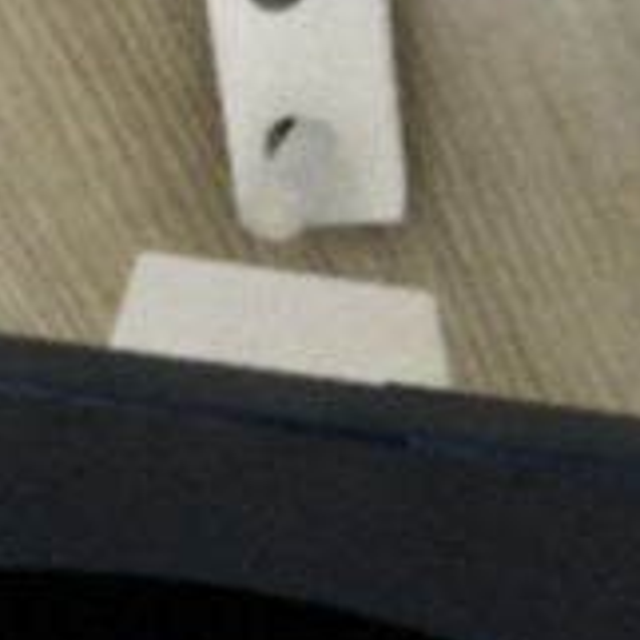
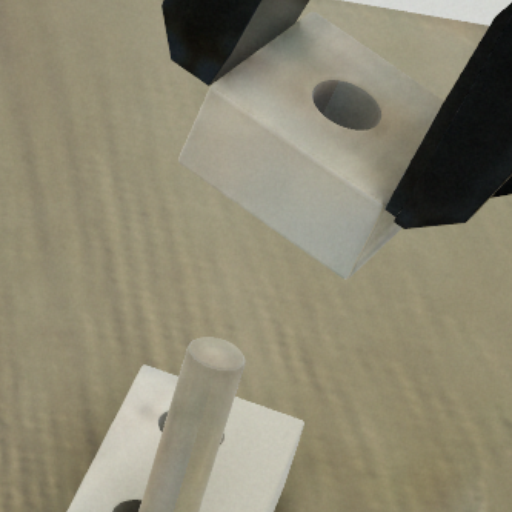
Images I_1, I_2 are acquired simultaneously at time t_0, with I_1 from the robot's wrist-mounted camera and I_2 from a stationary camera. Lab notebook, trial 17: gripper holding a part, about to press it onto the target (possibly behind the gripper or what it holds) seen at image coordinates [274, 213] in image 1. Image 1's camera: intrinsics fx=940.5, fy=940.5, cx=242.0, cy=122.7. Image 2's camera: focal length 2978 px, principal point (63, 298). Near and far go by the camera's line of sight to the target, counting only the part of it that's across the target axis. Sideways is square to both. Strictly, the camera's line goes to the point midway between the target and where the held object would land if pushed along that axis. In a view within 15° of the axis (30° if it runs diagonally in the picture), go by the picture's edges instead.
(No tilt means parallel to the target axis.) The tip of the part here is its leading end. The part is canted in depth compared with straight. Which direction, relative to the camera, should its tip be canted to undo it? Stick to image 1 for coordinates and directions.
Away from the camera
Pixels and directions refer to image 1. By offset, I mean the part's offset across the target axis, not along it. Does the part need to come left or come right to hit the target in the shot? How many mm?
Left, 8.0 mm
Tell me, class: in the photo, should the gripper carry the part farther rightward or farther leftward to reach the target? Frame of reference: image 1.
It should carry it farther leftward.
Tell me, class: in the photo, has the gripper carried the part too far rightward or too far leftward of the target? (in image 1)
It has carried it too far rightward.
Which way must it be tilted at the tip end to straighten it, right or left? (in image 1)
right
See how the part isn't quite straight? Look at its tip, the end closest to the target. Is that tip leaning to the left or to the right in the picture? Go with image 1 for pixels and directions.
Left
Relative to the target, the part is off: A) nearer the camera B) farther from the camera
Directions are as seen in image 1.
B
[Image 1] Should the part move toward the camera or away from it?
toward
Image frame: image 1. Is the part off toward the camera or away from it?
away
